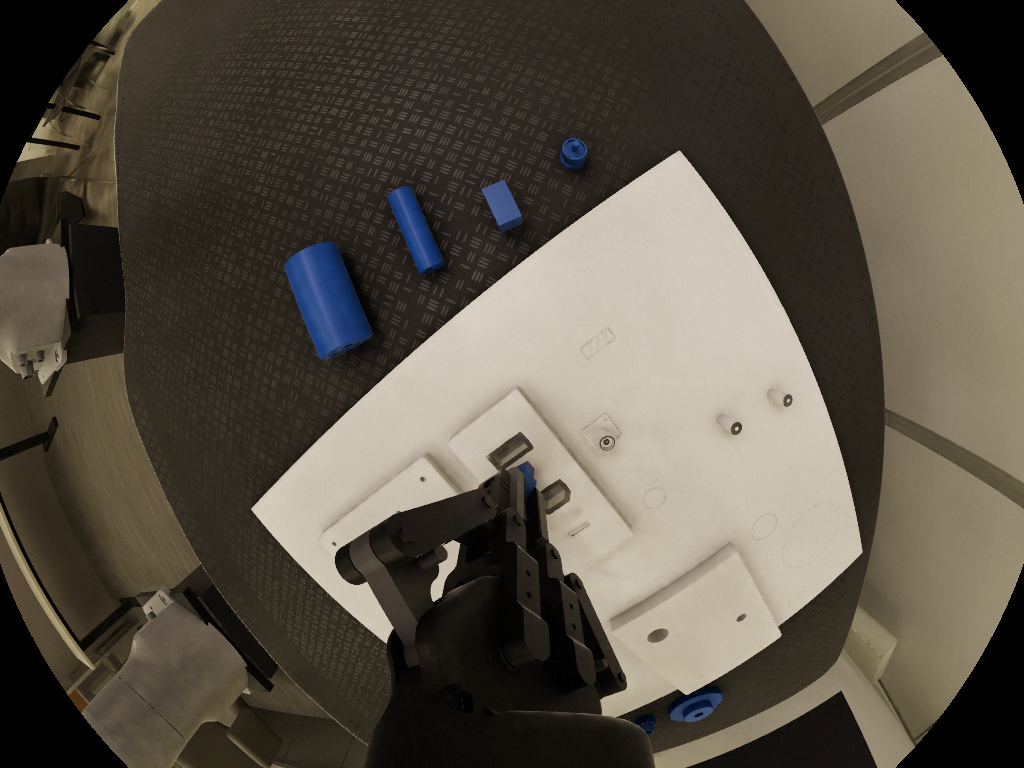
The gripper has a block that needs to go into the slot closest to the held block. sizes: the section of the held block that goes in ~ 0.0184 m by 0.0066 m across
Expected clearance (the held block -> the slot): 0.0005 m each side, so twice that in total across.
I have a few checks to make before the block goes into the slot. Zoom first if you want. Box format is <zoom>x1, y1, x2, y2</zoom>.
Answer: <zoom>470, 420, 580, 530</zoom>
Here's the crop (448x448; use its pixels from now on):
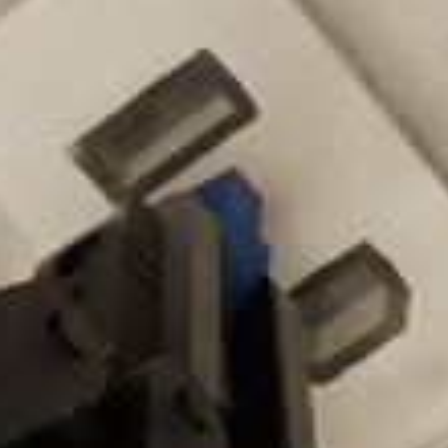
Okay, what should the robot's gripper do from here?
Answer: Swing the block's tail end 4° right and 17° towards the camera, pivoting on its leading end. Shift the block 5.2 mm left and 9.2 mm towards the camera. Then guide it straight in.
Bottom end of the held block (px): [194, 210]
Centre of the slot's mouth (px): [163, 131]
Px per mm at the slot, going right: 7.5
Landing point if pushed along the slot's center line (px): [195, 197]
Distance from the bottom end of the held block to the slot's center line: 10.6 mm
